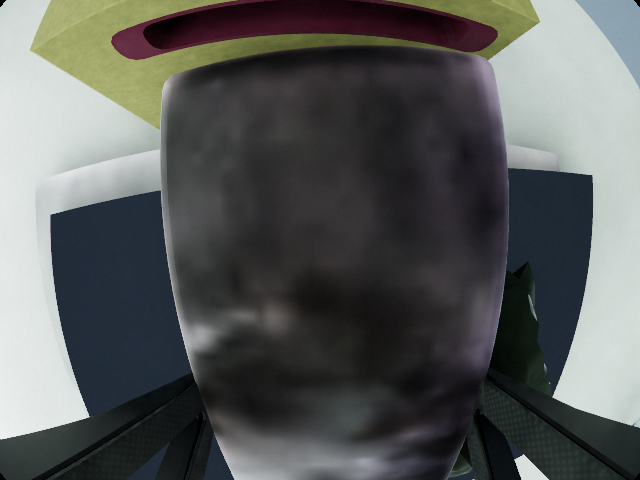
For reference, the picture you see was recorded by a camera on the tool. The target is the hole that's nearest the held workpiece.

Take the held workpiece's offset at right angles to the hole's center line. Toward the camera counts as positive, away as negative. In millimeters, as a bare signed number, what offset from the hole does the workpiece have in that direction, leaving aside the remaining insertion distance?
-1.8

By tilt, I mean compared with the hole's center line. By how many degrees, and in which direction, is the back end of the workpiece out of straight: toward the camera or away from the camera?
4°, away from the camera

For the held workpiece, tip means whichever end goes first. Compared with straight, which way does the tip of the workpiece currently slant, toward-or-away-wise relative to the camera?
Toward the camera

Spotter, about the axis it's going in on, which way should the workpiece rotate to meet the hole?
Clockwise

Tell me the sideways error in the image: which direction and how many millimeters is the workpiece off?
Right, 2.1 mm

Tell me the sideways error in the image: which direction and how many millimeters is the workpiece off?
Right, 2.1 mm

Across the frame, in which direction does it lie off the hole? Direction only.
right
